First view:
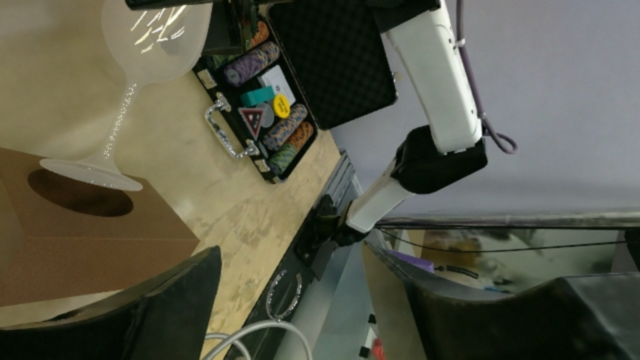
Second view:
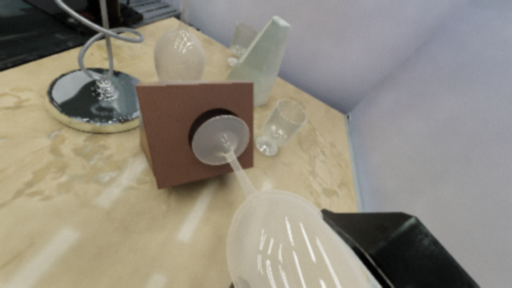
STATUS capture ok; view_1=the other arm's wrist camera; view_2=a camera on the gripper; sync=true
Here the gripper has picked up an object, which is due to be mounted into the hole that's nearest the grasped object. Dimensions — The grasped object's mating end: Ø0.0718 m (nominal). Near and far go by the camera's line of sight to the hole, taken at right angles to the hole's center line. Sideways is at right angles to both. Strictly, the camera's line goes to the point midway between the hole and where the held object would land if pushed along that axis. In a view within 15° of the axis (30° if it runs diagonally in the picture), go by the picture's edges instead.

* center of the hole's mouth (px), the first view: (86, 192)
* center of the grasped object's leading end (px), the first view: (95, 177)
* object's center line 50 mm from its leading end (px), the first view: (117, 124)
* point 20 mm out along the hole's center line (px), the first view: (97, 172)
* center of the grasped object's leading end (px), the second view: (222, 140)
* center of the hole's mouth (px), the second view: (218, 137)
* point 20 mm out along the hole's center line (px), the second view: (223, 142)
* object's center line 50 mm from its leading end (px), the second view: (236, 166)
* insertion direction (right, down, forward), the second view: [-0.45, -0.33, 0.83]
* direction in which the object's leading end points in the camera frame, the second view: [-0.43, -0.56, 0.71]
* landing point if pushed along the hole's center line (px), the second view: (218, 137)
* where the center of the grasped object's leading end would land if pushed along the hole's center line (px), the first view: (86, 192)
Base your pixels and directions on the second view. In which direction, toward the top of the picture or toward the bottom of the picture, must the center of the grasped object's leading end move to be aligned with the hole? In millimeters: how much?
0 mm
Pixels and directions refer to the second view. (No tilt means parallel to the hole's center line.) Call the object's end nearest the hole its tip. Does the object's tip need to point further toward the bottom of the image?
Yes
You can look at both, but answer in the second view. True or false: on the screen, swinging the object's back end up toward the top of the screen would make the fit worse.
False
